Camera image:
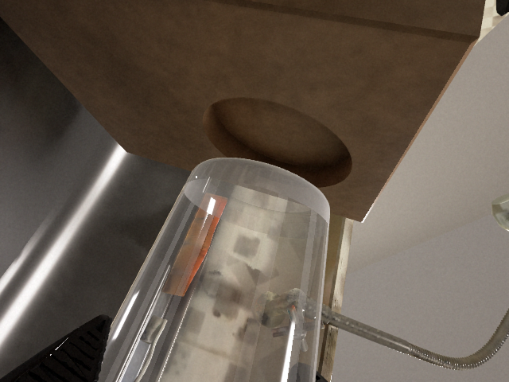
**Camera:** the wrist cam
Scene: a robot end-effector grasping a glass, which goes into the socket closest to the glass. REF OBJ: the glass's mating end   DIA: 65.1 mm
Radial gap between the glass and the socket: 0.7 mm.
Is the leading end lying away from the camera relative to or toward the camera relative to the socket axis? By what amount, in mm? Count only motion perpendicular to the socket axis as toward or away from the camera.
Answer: 12 mm away
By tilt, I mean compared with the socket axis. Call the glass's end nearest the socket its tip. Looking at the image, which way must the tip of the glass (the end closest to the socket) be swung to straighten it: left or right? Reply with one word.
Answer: right
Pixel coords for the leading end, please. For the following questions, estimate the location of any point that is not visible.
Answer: (261, 189)
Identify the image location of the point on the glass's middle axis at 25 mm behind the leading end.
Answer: (245, 241)
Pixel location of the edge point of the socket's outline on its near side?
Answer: (290, 107)
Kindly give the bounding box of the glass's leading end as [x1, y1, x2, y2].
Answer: [197, 154, 328, 214]
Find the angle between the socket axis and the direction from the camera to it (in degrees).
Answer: 63
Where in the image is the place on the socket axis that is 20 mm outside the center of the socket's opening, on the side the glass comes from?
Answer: (258, 190)
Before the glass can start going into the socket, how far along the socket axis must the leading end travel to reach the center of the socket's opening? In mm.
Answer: 14 mm
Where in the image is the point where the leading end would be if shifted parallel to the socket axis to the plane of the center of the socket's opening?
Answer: (271, 162)
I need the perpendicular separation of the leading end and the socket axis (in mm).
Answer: 12
